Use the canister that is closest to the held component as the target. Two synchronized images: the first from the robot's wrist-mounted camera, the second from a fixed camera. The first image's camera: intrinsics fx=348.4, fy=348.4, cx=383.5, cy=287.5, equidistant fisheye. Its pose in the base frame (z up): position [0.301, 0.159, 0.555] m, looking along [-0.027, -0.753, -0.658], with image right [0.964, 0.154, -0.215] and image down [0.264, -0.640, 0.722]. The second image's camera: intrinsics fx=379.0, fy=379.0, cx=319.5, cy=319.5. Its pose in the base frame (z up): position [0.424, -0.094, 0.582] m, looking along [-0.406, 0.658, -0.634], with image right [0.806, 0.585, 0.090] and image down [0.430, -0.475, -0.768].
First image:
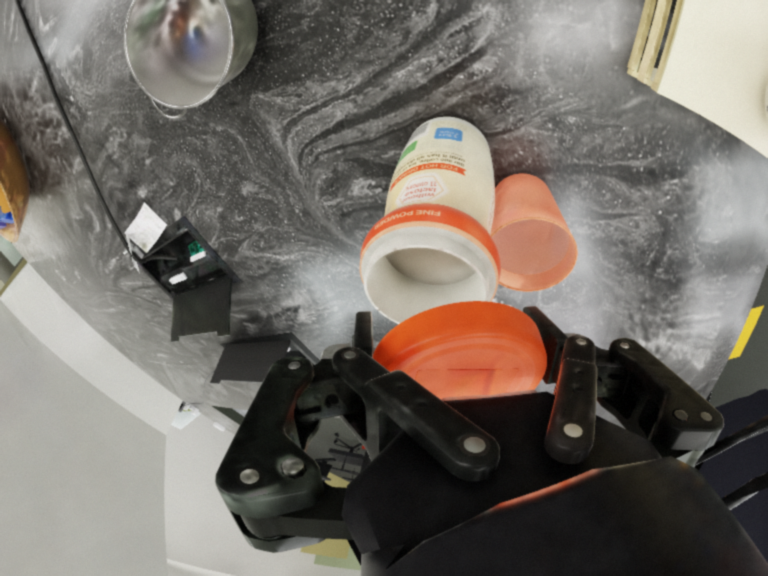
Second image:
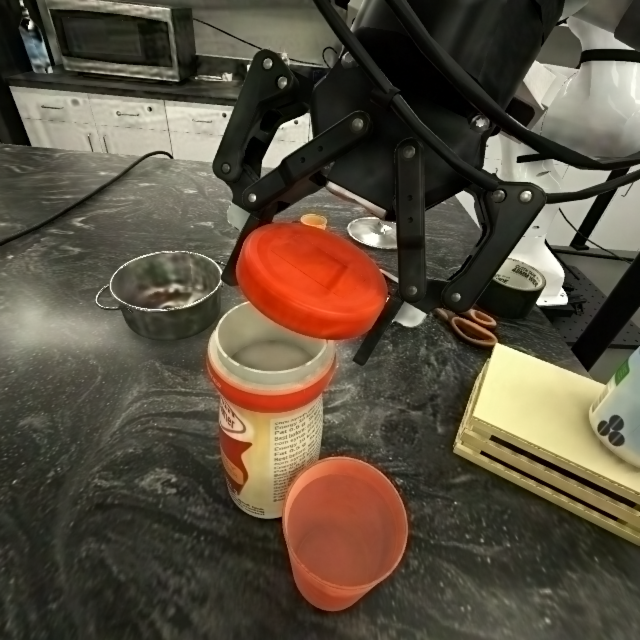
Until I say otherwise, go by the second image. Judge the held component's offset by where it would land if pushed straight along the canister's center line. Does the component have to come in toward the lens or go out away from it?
out
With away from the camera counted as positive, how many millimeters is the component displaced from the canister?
-7.1 mm
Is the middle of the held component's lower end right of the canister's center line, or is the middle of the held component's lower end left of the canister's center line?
right
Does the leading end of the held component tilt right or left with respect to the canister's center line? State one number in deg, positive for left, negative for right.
14.9
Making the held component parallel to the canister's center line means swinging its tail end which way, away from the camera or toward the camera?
away
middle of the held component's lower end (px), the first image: (457, 362)
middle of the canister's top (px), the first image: (425, 294)
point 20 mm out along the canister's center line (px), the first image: (419, 325)
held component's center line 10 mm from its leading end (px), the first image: (461, 381)
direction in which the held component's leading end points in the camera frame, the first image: [-0.03, -0.67, 0.74]
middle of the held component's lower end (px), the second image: (310, 285)
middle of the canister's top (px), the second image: (273, 331)
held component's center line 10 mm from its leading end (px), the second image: (317, 269)
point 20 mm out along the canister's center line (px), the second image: (273, 303)
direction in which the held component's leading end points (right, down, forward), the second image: [-0.34, 0.71, 0.62]
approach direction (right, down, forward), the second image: [-0.09, 0.77, 0.63]
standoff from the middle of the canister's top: 37.9 mm
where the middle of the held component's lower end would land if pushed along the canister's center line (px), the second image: (305, 341)
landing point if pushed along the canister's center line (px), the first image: (464, 296)
